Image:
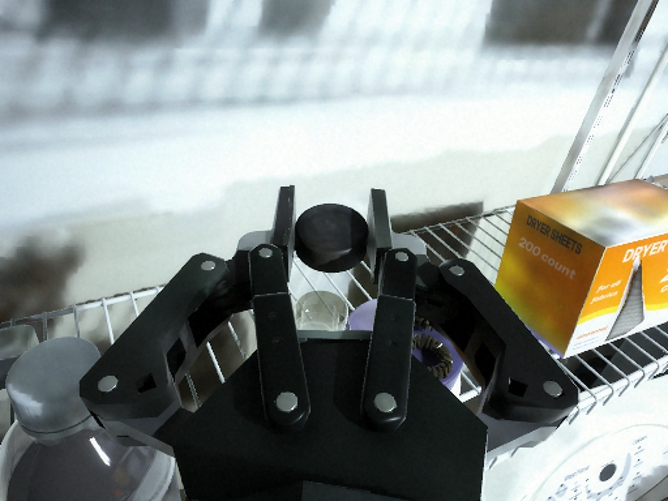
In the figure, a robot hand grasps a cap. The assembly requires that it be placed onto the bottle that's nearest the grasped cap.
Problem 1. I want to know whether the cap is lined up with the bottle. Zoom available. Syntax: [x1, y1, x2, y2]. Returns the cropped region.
[240, 170, 430, 360]
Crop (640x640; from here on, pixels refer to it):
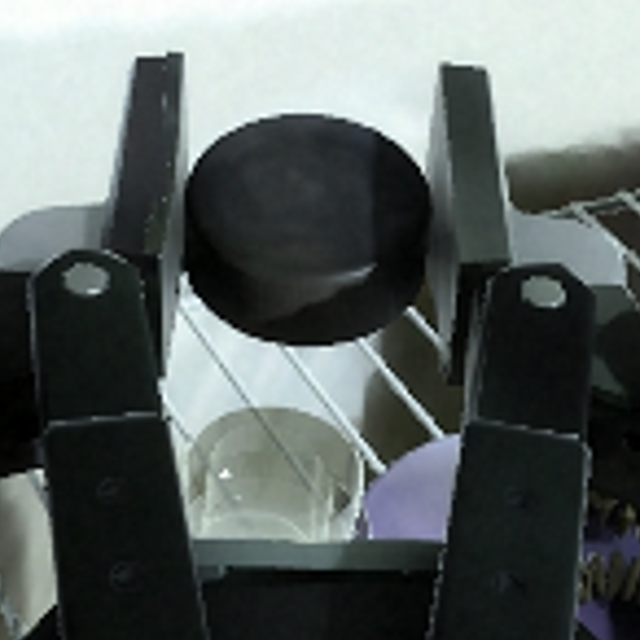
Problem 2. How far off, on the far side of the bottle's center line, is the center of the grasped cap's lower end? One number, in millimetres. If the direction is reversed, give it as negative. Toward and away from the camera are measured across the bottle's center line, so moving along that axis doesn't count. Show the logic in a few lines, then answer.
Lower end at [305, 257], bottle at [276, 461]
Gap along the axis ≈ 33.2 mm
Pushed straight on, it lands at [277, 451]
Its miss has a component of 10.1 px away from the camera
Scale that way ≈ 5.04 px/mm
Offset = 10.1 / 5.04 = 2.0 mm
=> 2.0
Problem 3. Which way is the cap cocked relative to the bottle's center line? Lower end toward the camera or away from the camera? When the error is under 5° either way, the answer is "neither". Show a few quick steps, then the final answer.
Lower end at [305, 257]
10 mm back along its center line: [308, 198]
If it were straight, that would be at [314, 190]
The difference has a component of 8.1 px toward the camera
At about 4.58 px/mm, that's 8.1 / 4.58 = 1.8 mm
Its top leans asin(1.8 / 10) = 10° that way, so its lower end points away from the camera
=> away
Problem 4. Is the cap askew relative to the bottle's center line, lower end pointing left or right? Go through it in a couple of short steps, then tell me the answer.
Lower end at [305, 257]
10 mm back along its center line: [308, 198]
If it were straight, that would be at [314, 190]
The difference has a component of 5.1 px left
At about 8.31 px/mm, that's 5.1 / 8.31 = 0.6 mm
Its top leans asin(0.6 / 10) = 3° that way, so its lower end points right
=> right
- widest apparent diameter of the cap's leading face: 242 px
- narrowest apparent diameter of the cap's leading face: 173 px
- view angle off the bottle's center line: 47°
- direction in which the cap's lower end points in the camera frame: [-0.04, 0.69, 0.72]
